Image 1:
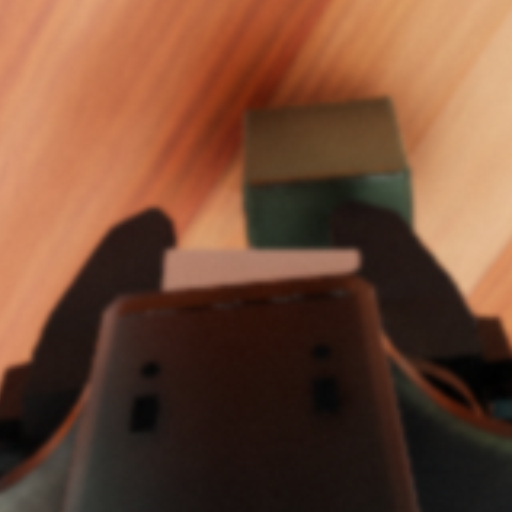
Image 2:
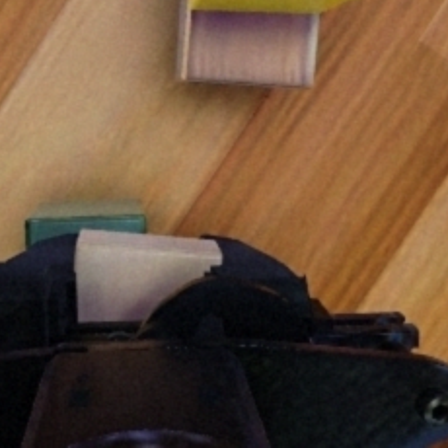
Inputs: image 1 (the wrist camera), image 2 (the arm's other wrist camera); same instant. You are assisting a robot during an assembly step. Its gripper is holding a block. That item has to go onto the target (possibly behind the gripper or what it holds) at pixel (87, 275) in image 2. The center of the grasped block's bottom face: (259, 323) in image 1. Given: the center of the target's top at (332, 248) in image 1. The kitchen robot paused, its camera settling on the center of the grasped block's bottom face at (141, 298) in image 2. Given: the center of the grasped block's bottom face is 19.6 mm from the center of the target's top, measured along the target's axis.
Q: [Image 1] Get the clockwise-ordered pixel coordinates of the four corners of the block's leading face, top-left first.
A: (165, 244), (358, 246), (346, 396), (164, 397)
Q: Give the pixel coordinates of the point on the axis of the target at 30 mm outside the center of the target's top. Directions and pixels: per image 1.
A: (346, 364)
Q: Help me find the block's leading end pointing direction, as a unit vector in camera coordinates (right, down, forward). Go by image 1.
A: [-0.07, -0.37, 0.93]
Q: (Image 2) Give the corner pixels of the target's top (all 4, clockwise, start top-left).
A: (23, 219), (146, 214), (150, 330), (29, 335)
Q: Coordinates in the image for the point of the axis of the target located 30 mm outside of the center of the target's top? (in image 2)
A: (79, 311)
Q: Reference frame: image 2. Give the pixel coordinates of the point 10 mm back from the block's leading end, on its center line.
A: (142, 311)
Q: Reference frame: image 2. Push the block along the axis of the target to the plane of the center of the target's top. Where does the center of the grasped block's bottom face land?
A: (140, 276)
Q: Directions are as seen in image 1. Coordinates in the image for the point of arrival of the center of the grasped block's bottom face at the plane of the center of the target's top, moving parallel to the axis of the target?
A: (258, 251)
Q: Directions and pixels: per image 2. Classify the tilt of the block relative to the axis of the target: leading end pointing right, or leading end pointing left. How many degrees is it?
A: Right, 1°
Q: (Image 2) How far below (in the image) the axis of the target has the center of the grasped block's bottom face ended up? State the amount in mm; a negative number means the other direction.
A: 1
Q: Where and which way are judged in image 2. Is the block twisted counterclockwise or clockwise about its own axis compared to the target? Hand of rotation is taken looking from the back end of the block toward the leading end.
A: Clockwise
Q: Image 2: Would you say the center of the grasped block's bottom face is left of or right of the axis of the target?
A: Right
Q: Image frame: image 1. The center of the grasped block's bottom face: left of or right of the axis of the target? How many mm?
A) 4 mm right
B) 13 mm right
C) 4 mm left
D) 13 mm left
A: D
